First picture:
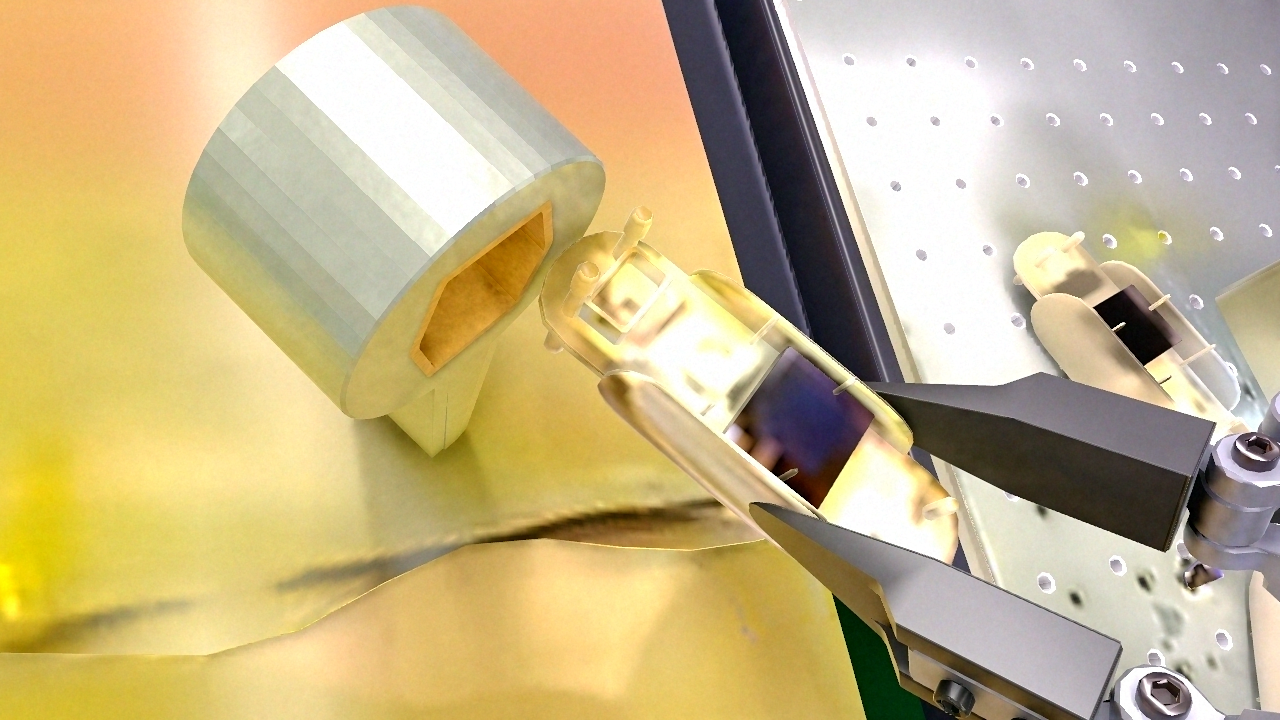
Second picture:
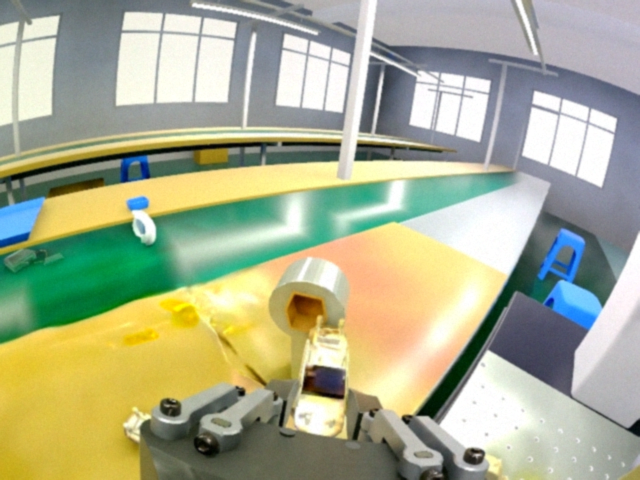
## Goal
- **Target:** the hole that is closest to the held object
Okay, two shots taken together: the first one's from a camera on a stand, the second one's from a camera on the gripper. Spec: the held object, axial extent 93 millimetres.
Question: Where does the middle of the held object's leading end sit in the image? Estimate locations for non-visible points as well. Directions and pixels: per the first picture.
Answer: (559, 254)
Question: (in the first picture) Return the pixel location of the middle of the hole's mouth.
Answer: (484, 295)
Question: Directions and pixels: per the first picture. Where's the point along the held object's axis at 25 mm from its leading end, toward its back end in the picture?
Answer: (662, 338)
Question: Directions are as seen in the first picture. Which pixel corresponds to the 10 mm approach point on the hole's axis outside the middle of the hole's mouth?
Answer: (526, 335)
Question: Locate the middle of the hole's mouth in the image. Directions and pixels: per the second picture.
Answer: (305, 314)
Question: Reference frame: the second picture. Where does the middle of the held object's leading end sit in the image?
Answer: (329, 326)
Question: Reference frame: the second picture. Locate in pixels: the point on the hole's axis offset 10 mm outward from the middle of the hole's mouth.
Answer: (302, 322)
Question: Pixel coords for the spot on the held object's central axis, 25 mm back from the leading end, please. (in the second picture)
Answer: (326, 350)
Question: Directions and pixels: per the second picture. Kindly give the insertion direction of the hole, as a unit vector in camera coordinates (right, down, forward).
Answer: [0.19, -0.40, 0.90]
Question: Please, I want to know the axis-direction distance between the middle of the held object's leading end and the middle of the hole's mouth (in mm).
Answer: 1
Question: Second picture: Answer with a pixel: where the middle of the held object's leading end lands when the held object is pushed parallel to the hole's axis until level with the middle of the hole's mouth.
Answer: (329, 325)
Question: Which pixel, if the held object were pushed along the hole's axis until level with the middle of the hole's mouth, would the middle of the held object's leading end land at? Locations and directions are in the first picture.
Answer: (555, 251)
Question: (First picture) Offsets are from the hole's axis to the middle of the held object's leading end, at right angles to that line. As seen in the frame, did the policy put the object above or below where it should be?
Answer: Above
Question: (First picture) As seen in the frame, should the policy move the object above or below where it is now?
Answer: Below
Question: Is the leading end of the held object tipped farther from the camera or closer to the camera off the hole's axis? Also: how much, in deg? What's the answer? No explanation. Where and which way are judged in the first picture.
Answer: 4° closer
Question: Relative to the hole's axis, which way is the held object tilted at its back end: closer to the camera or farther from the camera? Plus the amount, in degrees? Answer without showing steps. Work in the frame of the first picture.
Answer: 4° farther
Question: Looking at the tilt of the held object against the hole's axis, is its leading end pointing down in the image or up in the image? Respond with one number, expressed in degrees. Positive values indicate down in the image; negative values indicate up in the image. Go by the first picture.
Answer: 5
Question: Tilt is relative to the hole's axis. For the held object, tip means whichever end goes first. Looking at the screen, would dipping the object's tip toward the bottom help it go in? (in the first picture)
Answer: No
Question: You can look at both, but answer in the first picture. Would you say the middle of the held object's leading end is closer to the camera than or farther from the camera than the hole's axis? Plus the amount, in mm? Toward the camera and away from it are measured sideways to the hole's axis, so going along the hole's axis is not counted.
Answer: 14 mm farther
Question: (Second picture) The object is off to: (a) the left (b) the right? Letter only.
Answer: b
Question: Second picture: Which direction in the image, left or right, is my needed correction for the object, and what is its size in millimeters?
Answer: Left, 20 mm
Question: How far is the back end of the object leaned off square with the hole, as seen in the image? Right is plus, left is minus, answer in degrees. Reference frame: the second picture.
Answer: 6°
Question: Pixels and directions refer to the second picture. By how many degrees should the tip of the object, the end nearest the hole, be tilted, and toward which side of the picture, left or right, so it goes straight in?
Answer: 6° to the right
